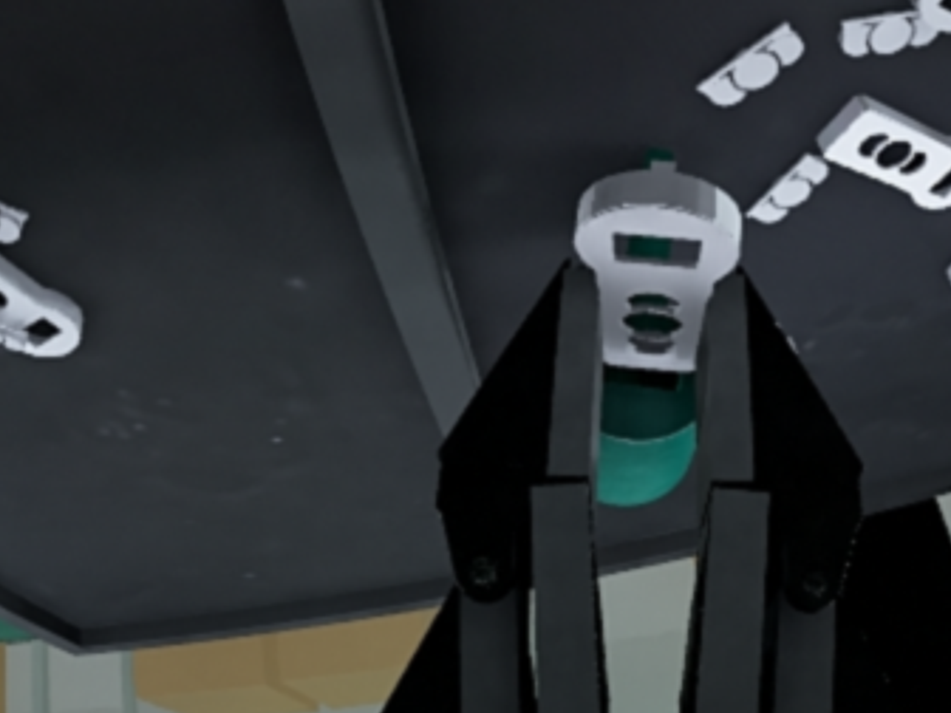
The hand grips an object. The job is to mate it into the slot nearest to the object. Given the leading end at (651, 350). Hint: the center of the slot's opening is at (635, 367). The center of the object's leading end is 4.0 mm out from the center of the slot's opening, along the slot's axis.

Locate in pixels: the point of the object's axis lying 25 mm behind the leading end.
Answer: (654, 292)
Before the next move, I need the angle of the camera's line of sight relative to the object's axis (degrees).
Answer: 23
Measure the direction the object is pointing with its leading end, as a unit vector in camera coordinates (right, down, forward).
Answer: [-0.04, 0.39, 0.92]
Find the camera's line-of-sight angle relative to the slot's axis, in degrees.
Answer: 32
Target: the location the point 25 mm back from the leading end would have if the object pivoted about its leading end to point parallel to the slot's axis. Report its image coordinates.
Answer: (667, 273)
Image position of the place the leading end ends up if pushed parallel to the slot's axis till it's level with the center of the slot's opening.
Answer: (649, 361)
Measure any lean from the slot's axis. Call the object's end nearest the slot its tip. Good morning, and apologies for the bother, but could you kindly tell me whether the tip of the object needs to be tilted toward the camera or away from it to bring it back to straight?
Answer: Toward
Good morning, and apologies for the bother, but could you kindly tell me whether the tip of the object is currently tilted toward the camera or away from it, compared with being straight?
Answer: Away
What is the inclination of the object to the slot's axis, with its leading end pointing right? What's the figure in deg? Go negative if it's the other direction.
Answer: 4
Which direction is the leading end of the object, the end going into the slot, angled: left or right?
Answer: right
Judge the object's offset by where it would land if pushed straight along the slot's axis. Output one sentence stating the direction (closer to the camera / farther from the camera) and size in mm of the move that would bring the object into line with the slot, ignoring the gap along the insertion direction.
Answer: Move it 2 mm closer to the camera.
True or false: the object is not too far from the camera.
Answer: False
